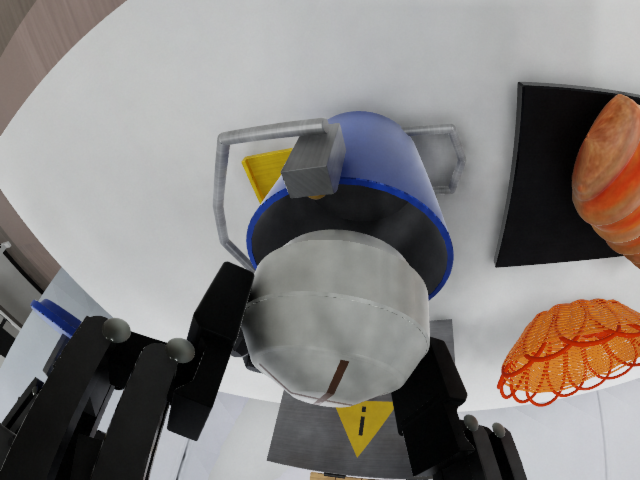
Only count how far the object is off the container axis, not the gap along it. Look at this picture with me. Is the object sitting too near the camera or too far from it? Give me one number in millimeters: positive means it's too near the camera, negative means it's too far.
+7.7 mm
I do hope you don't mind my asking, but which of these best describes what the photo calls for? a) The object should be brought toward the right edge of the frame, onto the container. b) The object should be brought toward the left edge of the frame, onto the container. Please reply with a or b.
a
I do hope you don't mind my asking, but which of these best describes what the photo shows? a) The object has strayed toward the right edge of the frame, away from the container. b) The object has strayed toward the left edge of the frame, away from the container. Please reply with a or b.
b
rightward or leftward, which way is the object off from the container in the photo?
leftward
